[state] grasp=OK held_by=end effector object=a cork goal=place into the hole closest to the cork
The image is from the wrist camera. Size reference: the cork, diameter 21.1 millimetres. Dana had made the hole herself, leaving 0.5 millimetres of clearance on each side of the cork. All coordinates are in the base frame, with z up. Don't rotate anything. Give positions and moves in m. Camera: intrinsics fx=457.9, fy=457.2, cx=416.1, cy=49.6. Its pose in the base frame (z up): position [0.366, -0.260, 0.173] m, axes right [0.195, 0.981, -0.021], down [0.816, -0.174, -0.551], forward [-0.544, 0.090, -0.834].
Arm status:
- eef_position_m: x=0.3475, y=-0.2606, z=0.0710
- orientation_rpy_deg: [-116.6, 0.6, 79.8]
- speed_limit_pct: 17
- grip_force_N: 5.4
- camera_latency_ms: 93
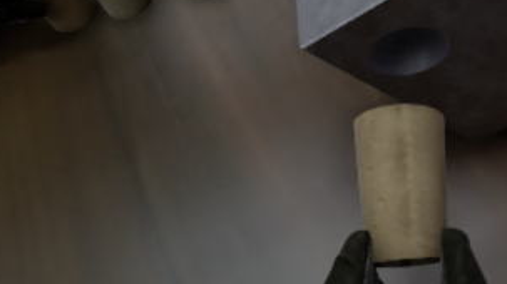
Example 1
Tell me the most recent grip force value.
5.4 N

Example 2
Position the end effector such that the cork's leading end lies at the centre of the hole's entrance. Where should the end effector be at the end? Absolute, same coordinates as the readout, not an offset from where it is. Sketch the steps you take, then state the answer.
Now at x=0.3475, y=-0.2606, z=0.0710
Move by x=-0.0194, y=0.0059, z=-0.0017
x: 0.3475 - 0.0194 = 0.3281
y: -0.2606 + 0.0059 = -0.2547
z: 0.0710 - 0.0017 = 0.0693
Final answer: x=0.3281, y=-0.2547, z=0.0693

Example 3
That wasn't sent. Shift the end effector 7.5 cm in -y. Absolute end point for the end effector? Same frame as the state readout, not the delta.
x=0.3475, y=-0.3356, z=0.0710
